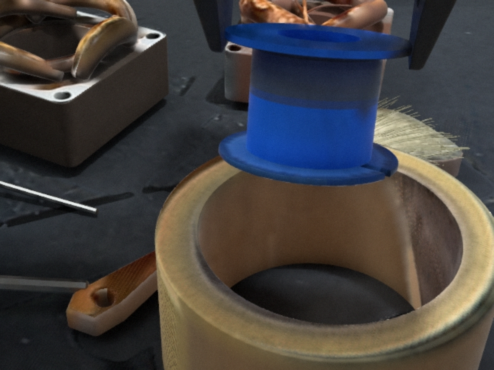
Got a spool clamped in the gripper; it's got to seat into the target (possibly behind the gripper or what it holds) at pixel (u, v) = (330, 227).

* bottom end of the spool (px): (307, 157)
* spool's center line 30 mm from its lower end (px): (318, 50)
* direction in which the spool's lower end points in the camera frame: [-0.07, 0.94, 0.32]
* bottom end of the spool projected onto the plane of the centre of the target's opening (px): (301, 225)
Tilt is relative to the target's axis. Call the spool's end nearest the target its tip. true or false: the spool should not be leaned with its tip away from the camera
false
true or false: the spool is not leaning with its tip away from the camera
true
